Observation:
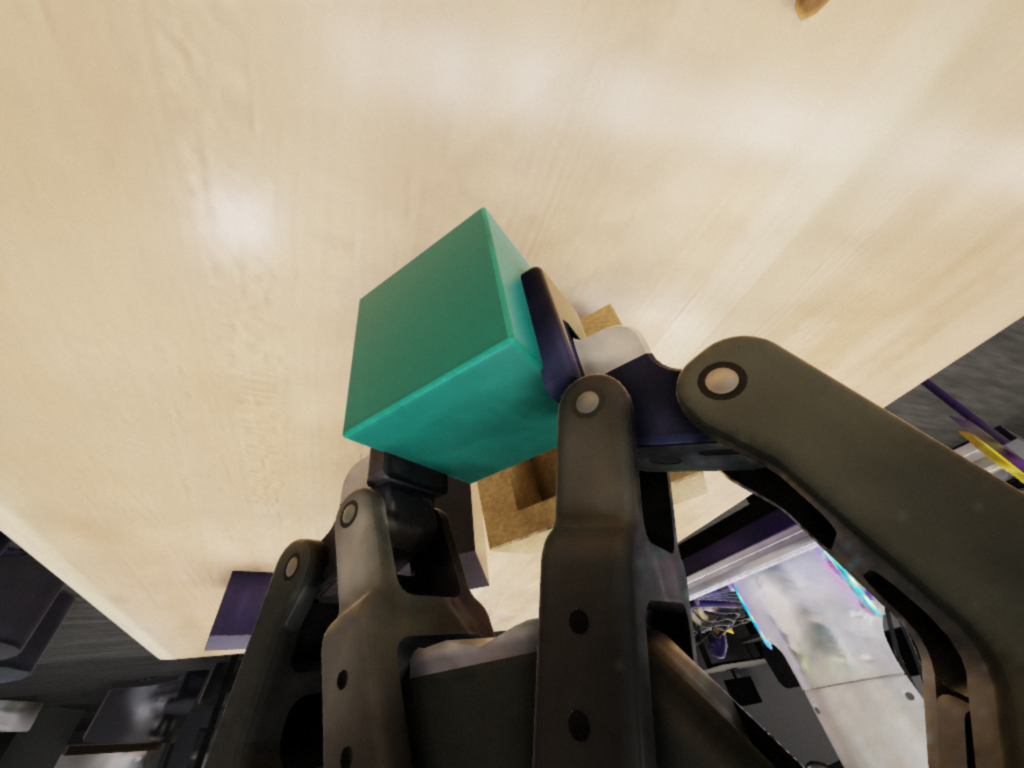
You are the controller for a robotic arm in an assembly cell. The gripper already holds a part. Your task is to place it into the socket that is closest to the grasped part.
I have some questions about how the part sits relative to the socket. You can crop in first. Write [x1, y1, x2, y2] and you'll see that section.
[320, 200, 730, 610]
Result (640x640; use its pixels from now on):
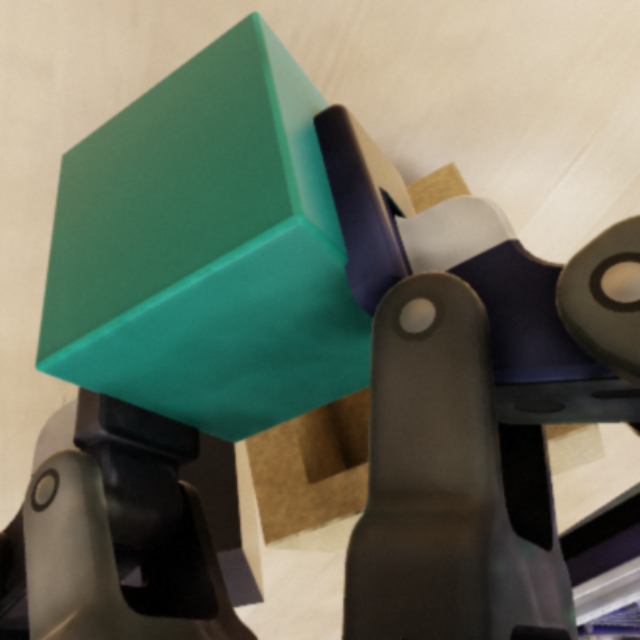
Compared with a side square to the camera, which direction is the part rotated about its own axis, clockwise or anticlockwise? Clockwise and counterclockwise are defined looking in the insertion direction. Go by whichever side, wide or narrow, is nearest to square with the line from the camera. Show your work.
Across its leading end, its midline runs from (224, 345) to (410, 253)
Square to the camera, that would run from (243, 389) to (379, 216)
So it's rolled about 32° clockwise
Answer: clockwise
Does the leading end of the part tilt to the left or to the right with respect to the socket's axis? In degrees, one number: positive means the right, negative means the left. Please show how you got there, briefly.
Leading end at (311, 302)
30 mm back along its center line: (216, 227)
If it were straight, that would be at (227, 232)
The difference has a component of 13.6 px to the left
At about 5.35 px/mm, that's 13.6 / 5.35 = 2.5 mm
Its back end leans asin(2.5 / 30) = 5° that way, so its leading end points to the right
Answer: 5
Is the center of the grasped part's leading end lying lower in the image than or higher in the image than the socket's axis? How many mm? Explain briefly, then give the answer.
Leading end at (311, 302), socket at (368, 354)
Gap along the axis ≈ 29.4 mm
Pushed straight in, it lands at (365, 347)
Its miss has a component of 7.5 px toward the top of the picture
Scale that way ≈ 3.92 px/mm
Offset = 7.5 / 3.92 = 1.9 mm
Answer: higher, 1.9 mm
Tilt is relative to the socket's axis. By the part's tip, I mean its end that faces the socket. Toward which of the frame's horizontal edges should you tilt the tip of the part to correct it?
Toward the top edge
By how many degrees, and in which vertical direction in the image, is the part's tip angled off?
3° down
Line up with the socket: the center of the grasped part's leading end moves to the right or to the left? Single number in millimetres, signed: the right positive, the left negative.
0.8
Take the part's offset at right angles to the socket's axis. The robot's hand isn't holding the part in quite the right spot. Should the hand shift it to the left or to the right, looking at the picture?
It should shift it to the right.
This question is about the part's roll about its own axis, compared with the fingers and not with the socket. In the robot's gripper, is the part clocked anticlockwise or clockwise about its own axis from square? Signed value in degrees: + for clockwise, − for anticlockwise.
1
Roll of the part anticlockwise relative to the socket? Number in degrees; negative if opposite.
-3
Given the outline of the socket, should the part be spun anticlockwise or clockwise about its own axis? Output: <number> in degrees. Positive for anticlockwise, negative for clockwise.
3
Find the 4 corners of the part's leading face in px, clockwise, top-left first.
(217, 264), (381, 171), (446, 356), (234, 445)
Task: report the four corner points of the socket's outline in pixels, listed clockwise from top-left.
(266, 313), (423, 234), (503, 408), (308, 485)
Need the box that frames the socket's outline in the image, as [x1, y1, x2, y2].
[266, 234, 503, 485]
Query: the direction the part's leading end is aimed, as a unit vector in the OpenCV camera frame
[0.53, 0.43, 0.73]
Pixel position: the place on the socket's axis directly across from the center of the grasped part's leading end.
(314, 310)
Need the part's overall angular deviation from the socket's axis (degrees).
6°
